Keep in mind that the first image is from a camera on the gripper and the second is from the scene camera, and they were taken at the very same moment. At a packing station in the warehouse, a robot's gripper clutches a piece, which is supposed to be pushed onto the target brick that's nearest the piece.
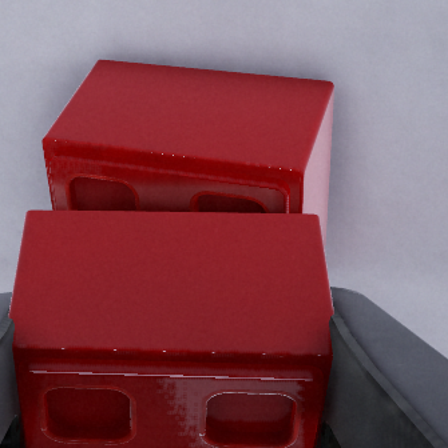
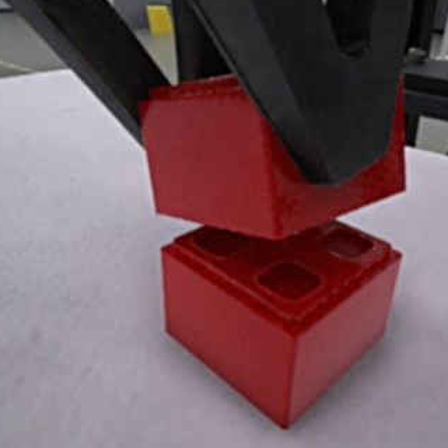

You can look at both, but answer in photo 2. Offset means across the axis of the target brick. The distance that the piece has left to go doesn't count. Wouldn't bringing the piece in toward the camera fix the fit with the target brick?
Yes
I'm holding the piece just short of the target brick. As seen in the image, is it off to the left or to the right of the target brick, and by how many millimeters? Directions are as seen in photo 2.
To the left, 1.4 mm
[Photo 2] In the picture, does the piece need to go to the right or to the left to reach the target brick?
It needs to go to the right.
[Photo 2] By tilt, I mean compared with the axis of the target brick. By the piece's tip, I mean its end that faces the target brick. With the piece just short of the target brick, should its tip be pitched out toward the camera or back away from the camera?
Back away from the camera
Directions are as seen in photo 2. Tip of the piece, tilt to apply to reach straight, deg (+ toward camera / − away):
-14°
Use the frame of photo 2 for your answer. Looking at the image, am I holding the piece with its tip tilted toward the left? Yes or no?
No
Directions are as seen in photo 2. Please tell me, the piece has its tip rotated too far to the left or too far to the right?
Too far to the right.
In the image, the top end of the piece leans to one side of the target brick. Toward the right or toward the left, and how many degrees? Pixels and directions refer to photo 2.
Toward the left, 10°
